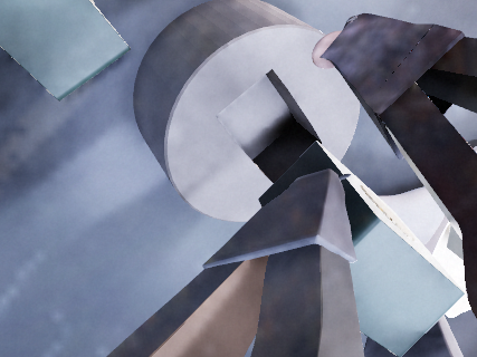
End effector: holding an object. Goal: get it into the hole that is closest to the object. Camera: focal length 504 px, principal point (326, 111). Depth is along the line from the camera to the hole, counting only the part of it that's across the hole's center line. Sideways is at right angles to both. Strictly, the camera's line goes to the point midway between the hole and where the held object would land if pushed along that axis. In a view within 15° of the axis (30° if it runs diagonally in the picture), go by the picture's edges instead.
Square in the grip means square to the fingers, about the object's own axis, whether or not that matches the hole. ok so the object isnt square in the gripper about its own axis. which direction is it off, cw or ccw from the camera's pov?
ccw
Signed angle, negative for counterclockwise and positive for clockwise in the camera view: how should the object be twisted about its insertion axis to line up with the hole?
10°
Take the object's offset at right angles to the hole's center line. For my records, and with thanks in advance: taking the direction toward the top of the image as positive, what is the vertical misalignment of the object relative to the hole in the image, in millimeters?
-4.2 mm
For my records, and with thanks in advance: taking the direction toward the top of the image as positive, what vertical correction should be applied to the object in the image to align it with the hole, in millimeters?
+4.2 mm
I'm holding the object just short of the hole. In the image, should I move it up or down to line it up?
up
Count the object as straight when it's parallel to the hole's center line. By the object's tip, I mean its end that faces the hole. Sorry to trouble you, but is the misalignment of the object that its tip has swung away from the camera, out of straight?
Yes
